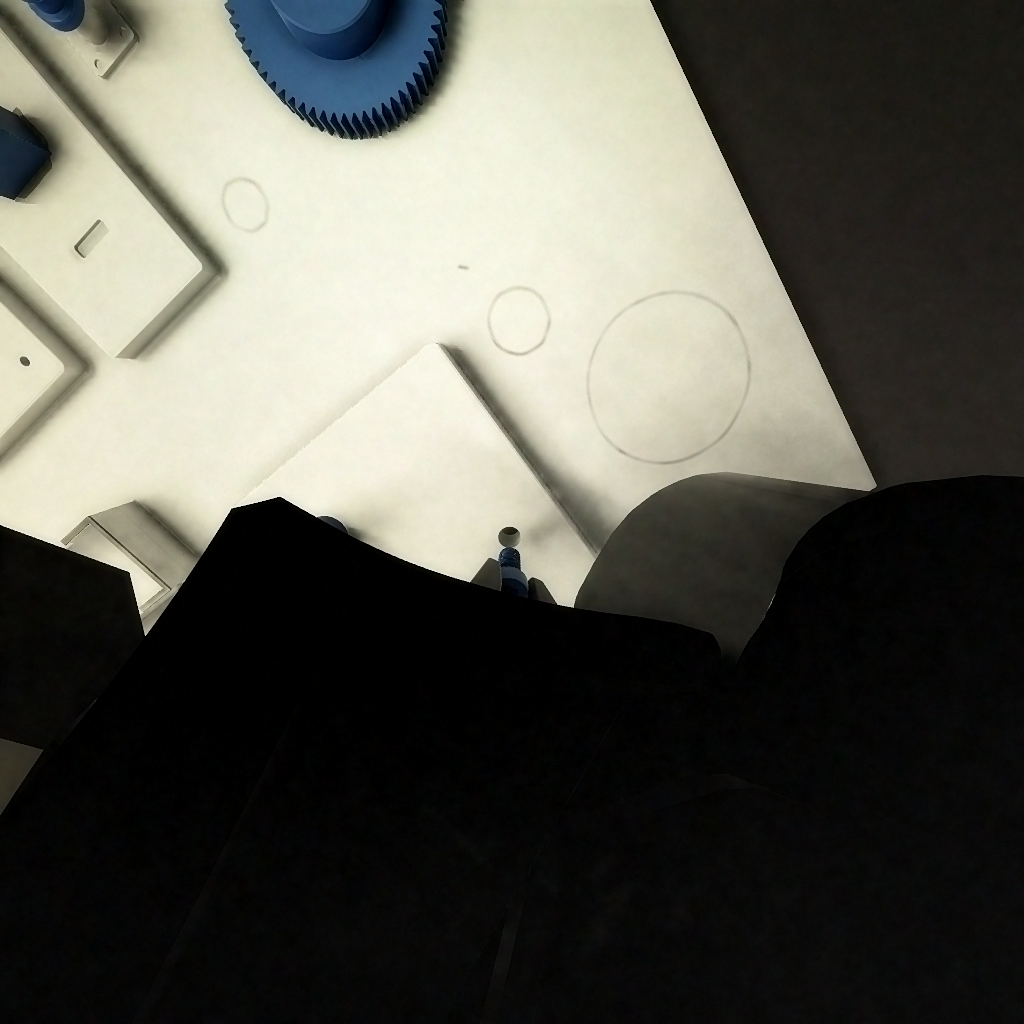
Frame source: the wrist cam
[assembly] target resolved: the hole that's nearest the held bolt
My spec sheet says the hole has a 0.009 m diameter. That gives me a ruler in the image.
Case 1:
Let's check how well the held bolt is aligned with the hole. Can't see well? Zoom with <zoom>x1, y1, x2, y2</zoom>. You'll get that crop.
<zoom>480, 490, 590, 600</zoom>
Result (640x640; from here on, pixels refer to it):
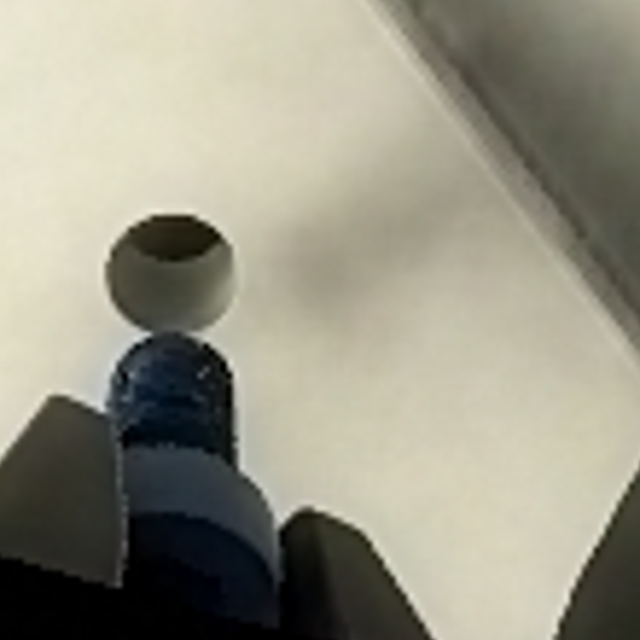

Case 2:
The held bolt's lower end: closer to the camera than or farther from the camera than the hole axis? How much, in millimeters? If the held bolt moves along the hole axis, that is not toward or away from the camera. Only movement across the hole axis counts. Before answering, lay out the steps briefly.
Leading end at [172, 386], hole at [173, 276]
Gap along the axis ≈ 10.7 mm
Pushed straight in, it lands at [172, 321]
Its miss has a component of 45.2 px farther from the camera
Scale that way ≈ 13.38 px/mm
Offset = 45.2 / 13.38 = 3.4 mm
Final answer: 3.4 mm farther

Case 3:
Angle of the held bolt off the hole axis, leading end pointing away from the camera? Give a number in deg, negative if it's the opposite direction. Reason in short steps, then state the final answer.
Leading end at [172, 386]
20 mm back along its center line: [167, 539]
If it were straight, that would be at [170, 533]
The difference has a component of 6.6 px farther from the camera
At about 15.6 px/mm, that's 6.6 / 15.6 = 0.4 mm
Its rear end leans asin(0.4 / 20) = 1° that way, so its leading end points closer to the camera
Final answer: -1
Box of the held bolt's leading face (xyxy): [109, 329, 234, 442]
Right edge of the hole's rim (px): [238, 277]
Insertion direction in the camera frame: [0.00, -0.32, 0.95]
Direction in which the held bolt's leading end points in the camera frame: [0.01, -0.34, 0.94]
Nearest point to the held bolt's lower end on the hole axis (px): [172, 338]
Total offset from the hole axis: 3.4 mm
